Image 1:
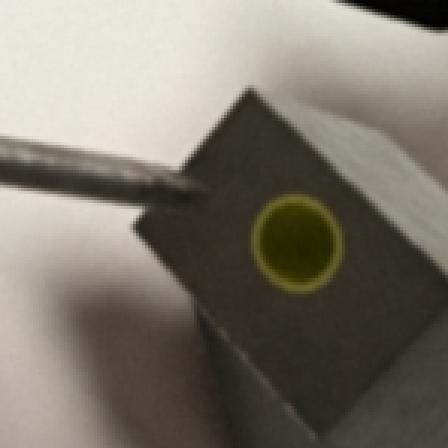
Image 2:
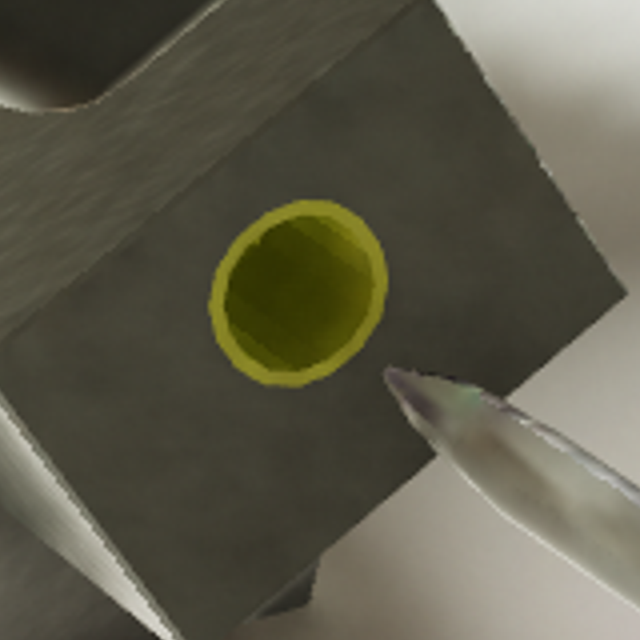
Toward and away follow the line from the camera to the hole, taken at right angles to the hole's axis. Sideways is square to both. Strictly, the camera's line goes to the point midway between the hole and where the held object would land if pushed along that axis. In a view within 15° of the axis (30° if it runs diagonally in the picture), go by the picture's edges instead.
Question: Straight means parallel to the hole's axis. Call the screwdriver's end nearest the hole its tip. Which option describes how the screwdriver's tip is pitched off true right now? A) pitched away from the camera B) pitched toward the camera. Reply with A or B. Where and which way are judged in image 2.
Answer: B
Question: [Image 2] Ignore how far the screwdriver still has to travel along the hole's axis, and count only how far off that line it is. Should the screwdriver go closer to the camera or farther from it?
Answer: Farther
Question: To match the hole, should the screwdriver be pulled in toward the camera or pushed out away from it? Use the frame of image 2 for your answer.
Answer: Pushed out
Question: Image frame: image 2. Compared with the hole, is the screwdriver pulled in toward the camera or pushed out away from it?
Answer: Pulled in
